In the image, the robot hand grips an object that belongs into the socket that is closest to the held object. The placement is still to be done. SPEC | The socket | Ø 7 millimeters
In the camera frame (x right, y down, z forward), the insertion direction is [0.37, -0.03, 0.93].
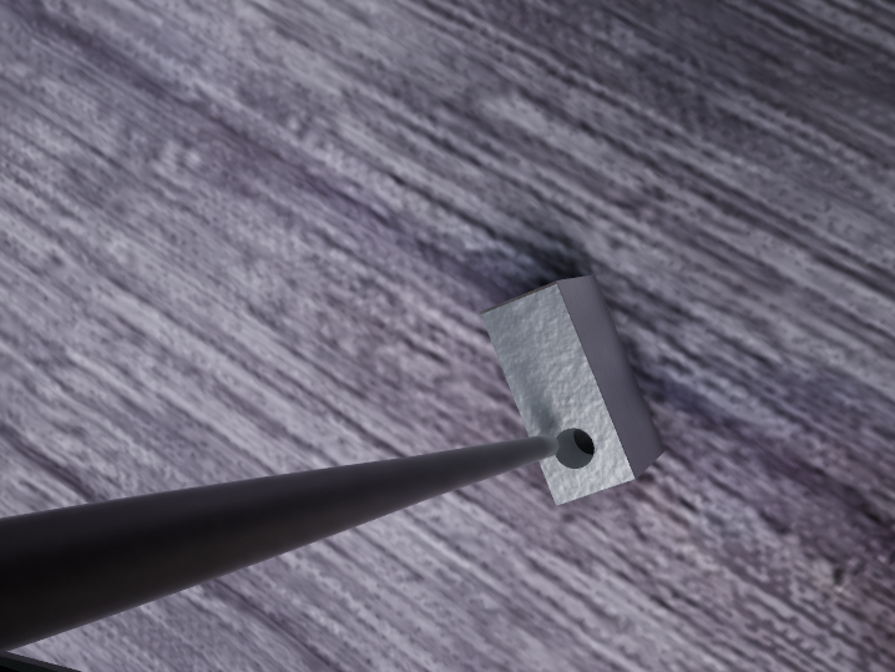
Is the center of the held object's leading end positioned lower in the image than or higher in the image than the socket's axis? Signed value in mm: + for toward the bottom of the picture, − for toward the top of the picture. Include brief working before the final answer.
Leading end at (549, 445), socket at (574, 448)
Gap along the axis ≈ 5.0 mm
Pushed straight in, it lands at (555, 441)
Its miss has a component of 6.3 px toward the top of the picture
Scale that way ≈ 5.78 px/mm
Offset = 6.3 / 5.78 = 1.1 mm
=> -1.1

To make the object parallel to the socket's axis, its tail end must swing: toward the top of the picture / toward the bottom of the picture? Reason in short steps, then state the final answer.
Leading end at (549, 445)
50 mm back along its center line: (466, 466)
If it were straight, that would be at (467, 496)
The difference has a component of 30.1 px toward the top of the picture
At about 7.27 px/mm, that's 30.1 / 7.27 = 4.1 mm
Its tail end leans asin(4.1 / 50) = 5° that way, so its leading end points toward the bottom of the picture
=> Down

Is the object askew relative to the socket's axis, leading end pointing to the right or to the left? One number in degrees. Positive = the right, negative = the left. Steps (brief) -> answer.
Leading end at (549, 445)
50 mm back along its center line: (466, 466)
If it were straight, that would be at (467, 496)
The difference has a component of 1.8 px to the left
At about 7.08 px/mm, that's 1.8 / 7.08 = 0.3 mm
Its tail end leans asin(0.3 / 50) = 0° that way
=> 0

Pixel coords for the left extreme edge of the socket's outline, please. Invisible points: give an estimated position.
(553, 447)

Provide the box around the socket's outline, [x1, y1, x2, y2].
[553, 428, 594, 468]

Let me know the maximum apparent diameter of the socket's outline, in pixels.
42 px

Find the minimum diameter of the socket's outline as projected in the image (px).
39 px

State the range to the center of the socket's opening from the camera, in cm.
25.0 cm

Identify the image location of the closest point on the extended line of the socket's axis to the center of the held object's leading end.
(567, 452)
